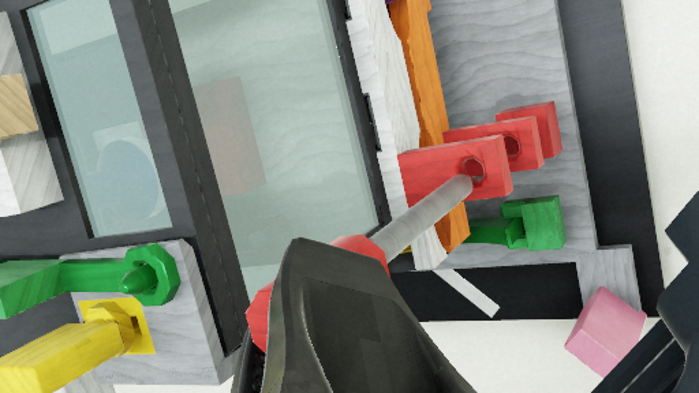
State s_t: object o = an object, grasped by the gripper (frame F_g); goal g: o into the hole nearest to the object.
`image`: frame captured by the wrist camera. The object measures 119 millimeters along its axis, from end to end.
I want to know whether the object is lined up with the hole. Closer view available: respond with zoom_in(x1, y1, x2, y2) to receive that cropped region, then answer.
zoom_in(370, 100, 510, 240)
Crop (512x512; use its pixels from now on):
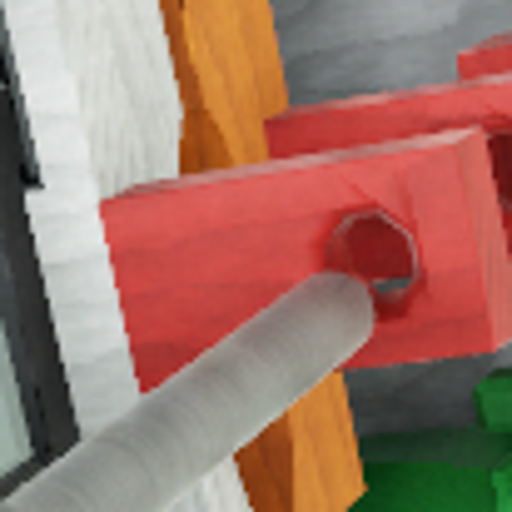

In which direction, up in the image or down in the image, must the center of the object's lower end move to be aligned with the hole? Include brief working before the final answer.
Leading end at (353, 296), hole at (364, 264)
Gap along the axis ≈ 2.9 mm
Pushed straight in, it lands at (363, 289)
Its miss has a component of 25.0 px down in the image
Scale that way ≈ 10.22 px/mm
Offset = 25.0 / 10.22 = 2.4 mm
Answer: Up

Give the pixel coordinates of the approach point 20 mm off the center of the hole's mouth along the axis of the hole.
(289, 315)

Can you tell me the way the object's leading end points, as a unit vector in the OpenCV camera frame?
[0.46, -0.27, 0.85]

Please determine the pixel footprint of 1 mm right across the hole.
10.2

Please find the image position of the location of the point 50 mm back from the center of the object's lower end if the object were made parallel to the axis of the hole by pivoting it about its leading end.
(139, 448)

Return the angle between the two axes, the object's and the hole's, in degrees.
1°
